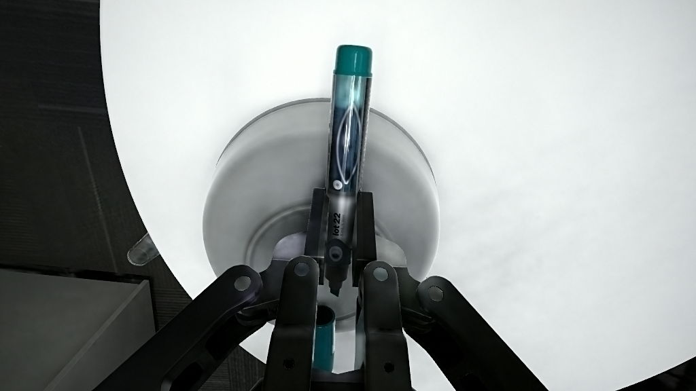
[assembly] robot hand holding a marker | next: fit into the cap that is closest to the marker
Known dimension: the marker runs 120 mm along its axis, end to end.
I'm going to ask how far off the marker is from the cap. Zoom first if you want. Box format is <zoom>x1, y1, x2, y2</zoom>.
<zoom>280, 240, 380, 340</zoom>
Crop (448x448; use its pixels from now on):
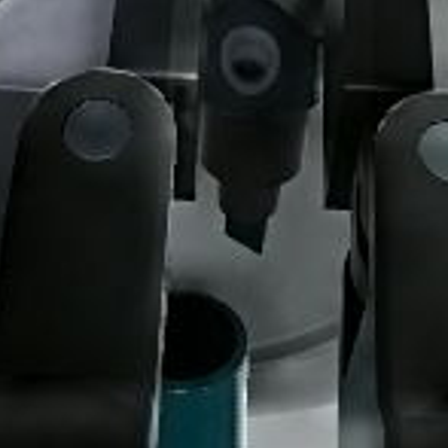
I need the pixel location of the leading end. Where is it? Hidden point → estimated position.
[251, 242]
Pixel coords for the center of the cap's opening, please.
[182, 337]
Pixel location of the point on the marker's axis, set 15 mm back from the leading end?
[259, 142]
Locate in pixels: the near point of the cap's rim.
[178, 381]
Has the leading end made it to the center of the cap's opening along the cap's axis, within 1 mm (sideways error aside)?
no
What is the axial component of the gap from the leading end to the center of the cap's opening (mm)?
15.7
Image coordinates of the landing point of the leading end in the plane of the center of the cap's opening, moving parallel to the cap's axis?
[242, 342]
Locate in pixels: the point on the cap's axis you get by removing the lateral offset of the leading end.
[189, 237]
